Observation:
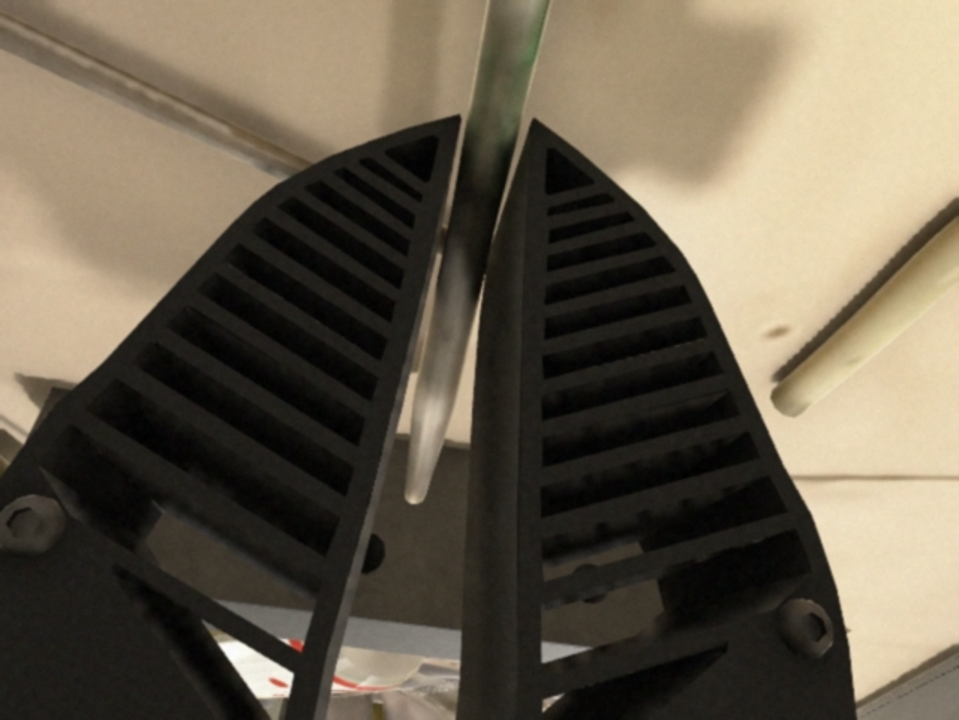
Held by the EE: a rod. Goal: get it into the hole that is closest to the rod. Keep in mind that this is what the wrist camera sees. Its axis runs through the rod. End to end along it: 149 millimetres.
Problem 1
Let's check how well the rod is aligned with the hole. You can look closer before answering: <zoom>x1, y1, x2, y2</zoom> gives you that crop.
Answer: <zoom>300, 390, 530, 620</zoom>
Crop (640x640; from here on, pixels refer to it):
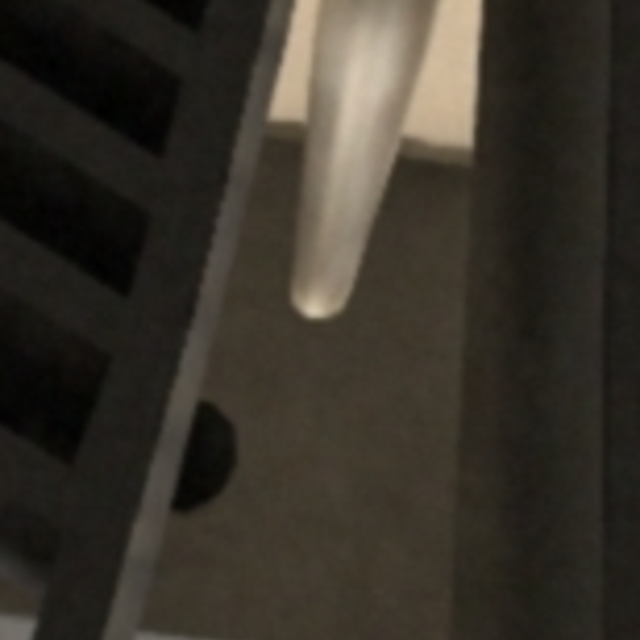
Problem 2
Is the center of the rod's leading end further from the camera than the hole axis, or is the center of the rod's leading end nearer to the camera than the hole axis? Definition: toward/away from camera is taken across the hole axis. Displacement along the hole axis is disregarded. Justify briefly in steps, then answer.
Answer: Leading end at (319, 290), hole at (181, 454)
Gap along the axis ≈ 28.9 mm
Pushed straight in, it lands at (289, 426)
Its miss has a component of 41.6 px further from the camera
Scale that way ≈ 12.34 px/mm
Offset = 41.6 / 12.34 = 3.4 mm
Answer: further
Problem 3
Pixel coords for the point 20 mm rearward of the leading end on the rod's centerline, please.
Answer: (346, 162)
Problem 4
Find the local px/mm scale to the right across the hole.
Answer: 12.6
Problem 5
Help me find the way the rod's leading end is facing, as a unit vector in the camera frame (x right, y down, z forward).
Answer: [-0.16, 0.54, 0.83]
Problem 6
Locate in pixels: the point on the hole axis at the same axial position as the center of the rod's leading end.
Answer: (192, 319)
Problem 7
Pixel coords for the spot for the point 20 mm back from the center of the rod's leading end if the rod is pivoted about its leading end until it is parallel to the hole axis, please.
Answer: (347, 163)
